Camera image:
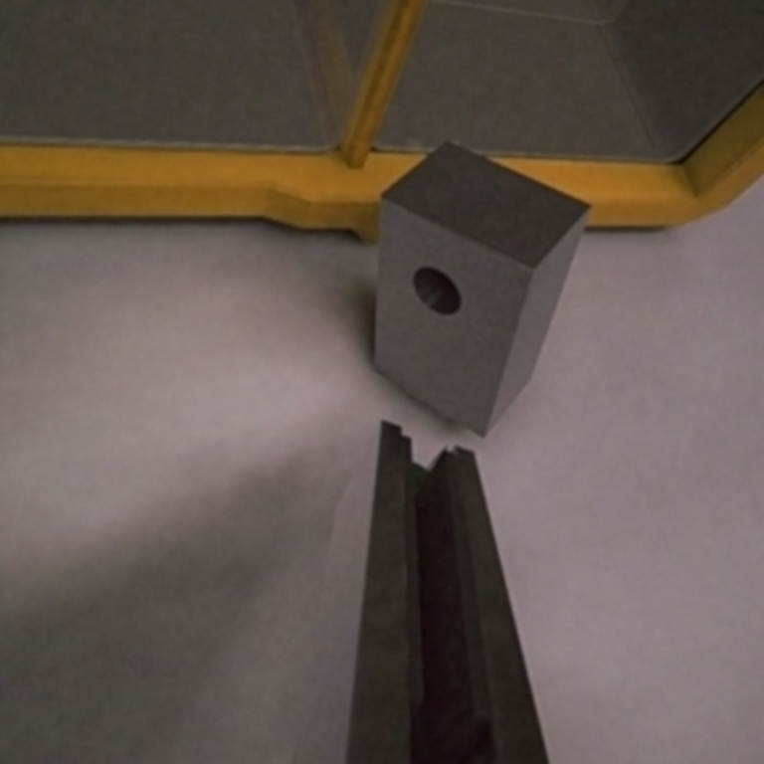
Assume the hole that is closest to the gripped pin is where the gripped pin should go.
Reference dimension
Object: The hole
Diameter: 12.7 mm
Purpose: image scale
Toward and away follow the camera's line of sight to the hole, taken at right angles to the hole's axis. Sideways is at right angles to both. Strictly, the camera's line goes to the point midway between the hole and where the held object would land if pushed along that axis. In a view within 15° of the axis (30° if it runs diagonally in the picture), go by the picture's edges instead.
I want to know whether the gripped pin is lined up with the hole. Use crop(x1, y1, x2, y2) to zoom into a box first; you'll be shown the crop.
crop(300, 200, 640, 540)
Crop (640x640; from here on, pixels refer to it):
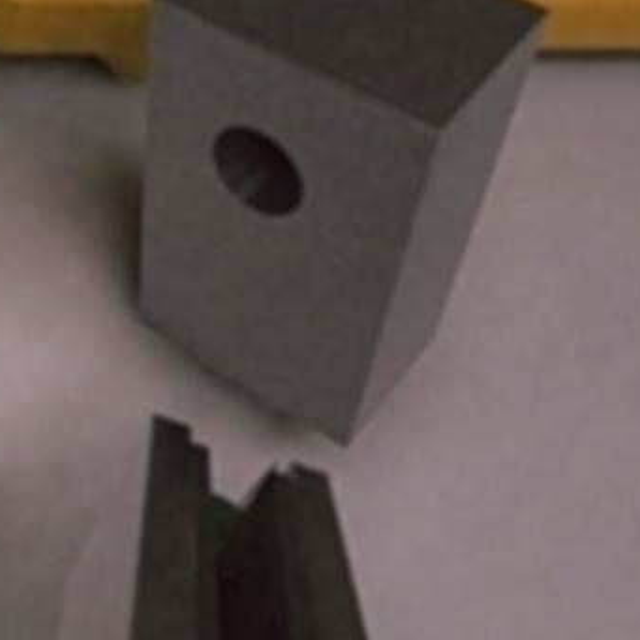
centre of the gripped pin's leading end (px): [279, 461]
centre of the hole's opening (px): [257, 171]
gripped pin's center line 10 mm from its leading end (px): [227, 524]
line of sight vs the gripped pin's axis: 62°
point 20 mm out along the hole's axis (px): [153, 275]
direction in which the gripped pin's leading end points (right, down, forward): [0.61, -0.63, 0.48]
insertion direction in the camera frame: [0.60, -0.63, 0.49]
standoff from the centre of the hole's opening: 22.4 mm
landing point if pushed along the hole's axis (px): [382, 335]
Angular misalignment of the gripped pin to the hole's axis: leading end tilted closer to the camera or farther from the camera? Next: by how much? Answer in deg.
closer, 1°
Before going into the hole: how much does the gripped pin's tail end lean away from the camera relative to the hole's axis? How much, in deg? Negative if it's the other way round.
1
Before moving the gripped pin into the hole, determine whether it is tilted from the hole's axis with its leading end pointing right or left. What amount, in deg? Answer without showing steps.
0°
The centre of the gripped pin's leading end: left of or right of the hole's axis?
right
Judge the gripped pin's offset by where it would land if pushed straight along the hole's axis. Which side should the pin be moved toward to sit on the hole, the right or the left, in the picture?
left
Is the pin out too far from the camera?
Yes
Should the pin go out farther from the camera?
No
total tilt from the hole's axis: 1°
